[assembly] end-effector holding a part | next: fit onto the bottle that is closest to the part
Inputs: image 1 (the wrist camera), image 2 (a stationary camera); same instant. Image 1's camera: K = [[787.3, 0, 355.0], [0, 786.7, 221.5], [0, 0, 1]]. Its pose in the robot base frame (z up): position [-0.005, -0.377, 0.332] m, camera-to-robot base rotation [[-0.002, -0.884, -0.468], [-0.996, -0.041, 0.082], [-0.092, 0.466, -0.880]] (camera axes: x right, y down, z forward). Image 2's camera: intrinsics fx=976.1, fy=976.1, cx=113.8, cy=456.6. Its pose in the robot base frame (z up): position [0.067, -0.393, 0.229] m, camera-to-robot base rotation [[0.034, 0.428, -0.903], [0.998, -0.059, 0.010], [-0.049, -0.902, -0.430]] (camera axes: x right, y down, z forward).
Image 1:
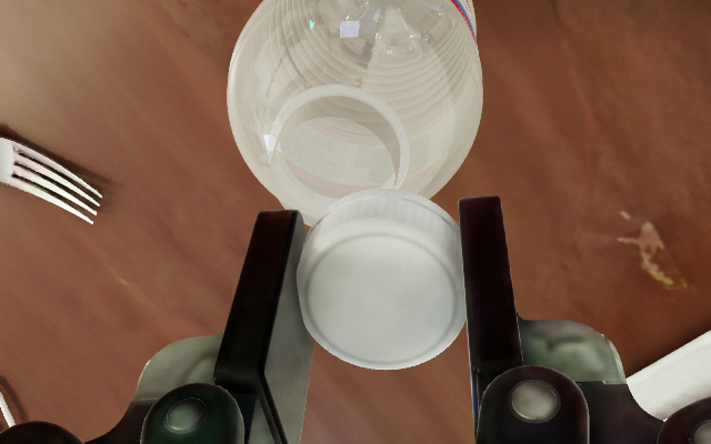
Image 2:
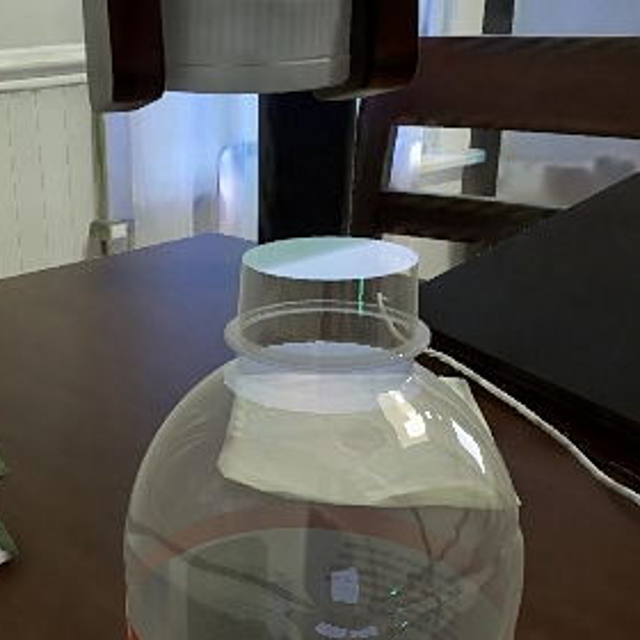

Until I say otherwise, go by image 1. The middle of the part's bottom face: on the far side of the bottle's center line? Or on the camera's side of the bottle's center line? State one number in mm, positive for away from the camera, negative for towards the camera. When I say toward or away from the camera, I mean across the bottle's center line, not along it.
3
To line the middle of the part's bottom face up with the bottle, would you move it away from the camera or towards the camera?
Towards
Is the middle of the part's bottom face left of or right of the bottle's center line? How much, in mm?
13 mm right
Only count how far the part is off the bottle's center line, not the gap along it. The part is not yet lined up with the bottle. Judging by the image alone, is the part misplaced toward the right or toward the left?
Toward the right
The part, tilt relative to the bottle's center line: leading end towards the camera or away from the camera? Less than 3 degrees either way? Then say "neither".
neither
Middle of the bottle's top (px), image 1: [332, 176]
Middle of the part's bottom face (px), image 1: [386, 265]
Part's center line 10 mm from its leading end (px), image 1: [381, 295]
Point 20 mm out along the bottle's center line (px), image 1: [318, 224]
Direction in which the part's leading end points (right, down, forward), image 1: [0.11, -0.43, 0.90]
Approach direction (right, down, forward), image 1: [0.09, -0.47, 0.88]
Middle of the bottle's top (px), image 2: [328, 256]
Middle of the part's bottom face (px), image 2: [240, 79]
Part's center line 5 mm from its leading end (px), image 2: [241, 40]
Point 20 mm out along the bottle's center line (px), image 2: [335, 108]
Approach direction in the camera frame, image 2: [0.05, 0.90, 0.43]
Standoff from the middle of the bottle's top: 24 mm
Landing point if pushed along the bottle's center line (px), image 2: [239, 252]
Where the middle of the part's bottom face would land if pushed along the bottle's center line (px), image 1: [393, 203]
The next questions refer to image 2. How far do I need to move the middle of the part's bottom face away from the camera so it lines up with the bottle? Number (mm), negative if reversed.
-3
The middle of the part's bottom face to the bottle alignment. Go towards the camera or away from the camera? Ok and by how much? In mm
3 mm towards
